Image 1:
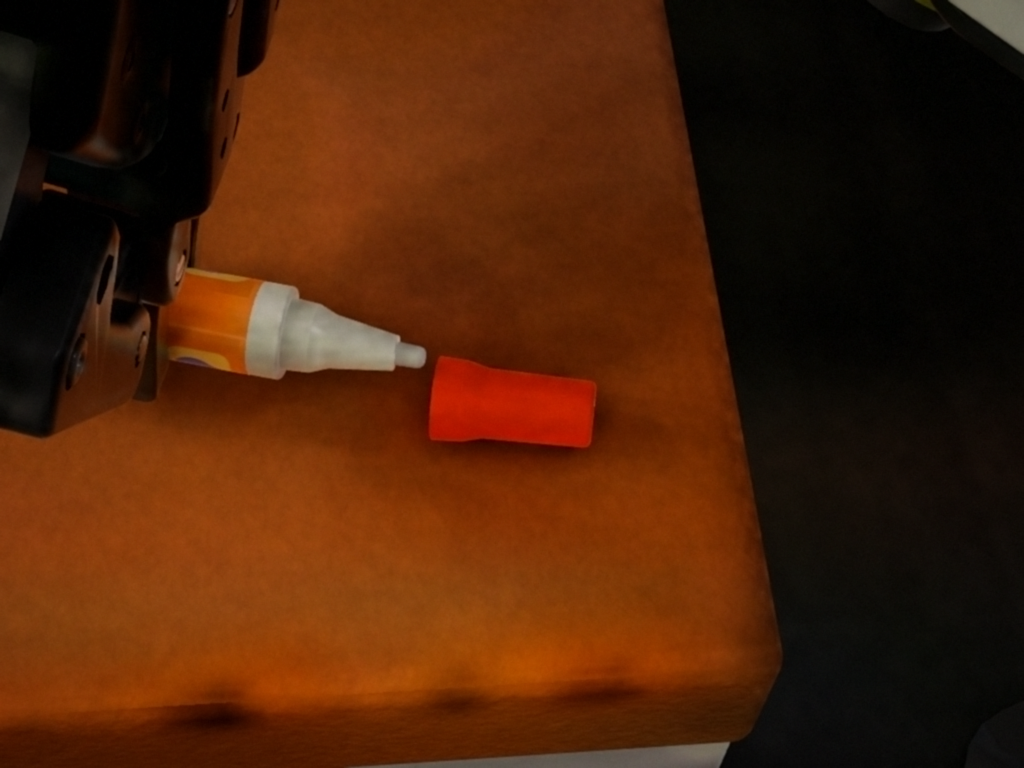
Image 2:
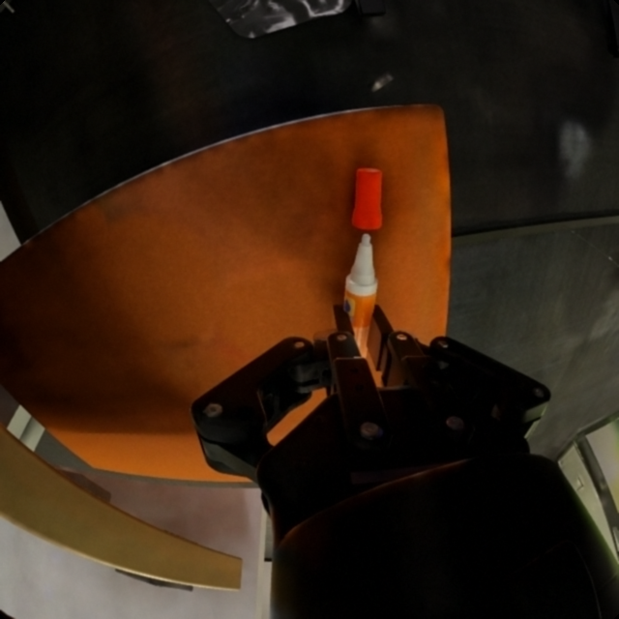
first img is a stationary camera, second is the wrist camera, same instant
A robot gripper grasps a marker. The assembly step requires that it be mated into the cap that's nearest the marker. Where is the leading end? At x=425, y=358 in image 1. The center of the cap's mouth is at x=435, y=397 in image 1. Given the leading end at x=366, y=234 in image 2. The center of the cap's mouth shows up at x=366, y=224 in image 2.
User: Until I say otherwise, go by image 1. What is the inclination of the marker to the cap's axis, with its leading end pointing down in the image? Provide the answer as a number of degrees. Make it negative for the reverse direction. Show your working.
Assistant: Leading end at x=425, y=358
30 mm back along its center line: x=252, y=327
If it were straight, that would be at x=252, y=340
The difference has a component of 12.9 px up in the image
At about 5.85 px/mm, that's 12.9 / 5.85 = 2.2 mm
Its tail end leans asin(2.2 / 30) = 4° that way, so its leading end points down in the image
Final answer: 4

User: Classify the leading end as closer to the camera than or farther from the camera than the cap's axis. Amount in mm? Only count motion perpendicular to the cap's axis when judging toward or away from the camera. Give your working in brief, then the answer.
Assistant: Image 1: leading end at x=425, y=358, cap at x=435, y=397
Image 2: leading end at x=366, y=234, cap at x=366, y=224
Let g be the gap along the axis, d the offset away from image 1's camera, and s the offset downward in image 1
s ≈ -6.5 mm
In image 1 it looks 2.5 mm out along the axis: 0.99 g - 0.11 d = 2.5
In image 2 it looks 0.1 mm across the axis (right is positive): -0.69 d + 0.73 s = 0.1
Solving: g = 1.7 mm, d = -7.0 mm
Final answer: 7.0 mm closer
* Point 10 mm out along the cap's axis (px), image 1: x=379, y=391
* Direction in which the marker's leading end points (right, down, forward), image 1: [0.98, 0.18, -0.01]
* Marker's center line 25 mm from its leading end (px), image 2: x=361, y=281
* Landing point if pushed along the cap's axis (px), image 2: x=366, y=231
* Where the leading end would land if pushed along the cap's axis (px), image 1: x=435, y=359

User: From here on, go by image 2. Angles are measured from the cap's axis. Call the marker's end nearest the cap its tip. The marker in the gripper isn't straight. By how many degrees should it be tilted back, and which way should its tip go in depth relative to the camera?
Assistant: 5°, tip toward the camera

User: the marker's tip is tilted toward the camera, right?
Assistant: no

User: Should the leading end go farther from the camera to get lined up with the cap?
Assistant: Yes

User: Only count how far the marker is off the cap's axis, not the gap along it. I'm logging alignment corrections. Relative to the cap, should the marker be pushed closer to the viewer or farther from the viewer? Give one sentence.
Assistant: It should be pushed farther from the viewer.
